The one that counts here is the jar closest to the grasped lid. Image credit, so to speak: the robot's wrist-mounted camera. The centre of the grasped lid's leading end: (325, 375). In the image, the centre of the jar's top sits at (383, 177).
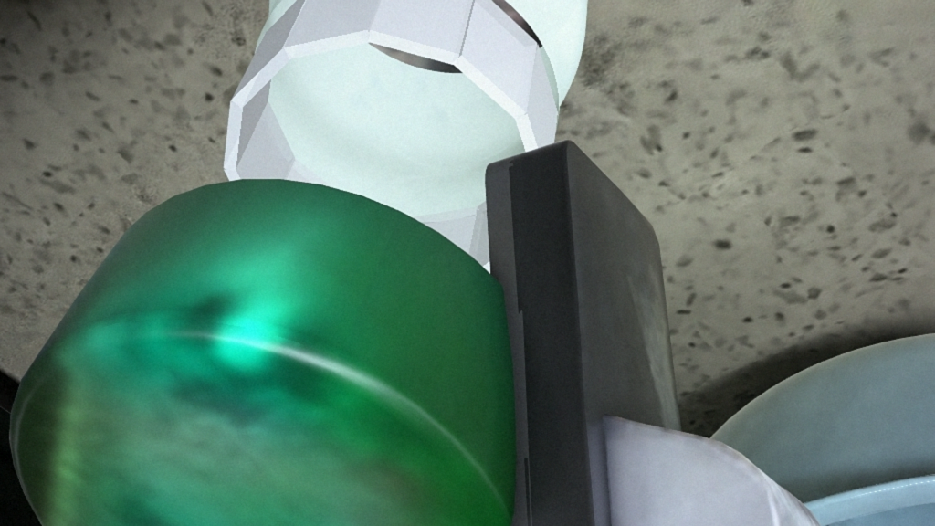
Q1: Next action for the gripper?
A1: Swing the grasped lid's tail end 6° right, pivoting on its leading end. Shift the grasped lid 1.9 mm away from the camera. Then slide it straight on.
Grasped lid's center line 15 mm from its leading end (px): (265, 506)
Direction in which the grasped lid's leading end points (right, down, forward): [0.21, -0.60, 0.77]
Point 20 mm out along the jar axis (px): (346, 301)
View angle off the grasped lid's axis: 48°
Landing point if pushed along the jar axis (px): (388, 165)
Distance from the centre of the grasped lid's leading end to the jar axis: 1.9 mm
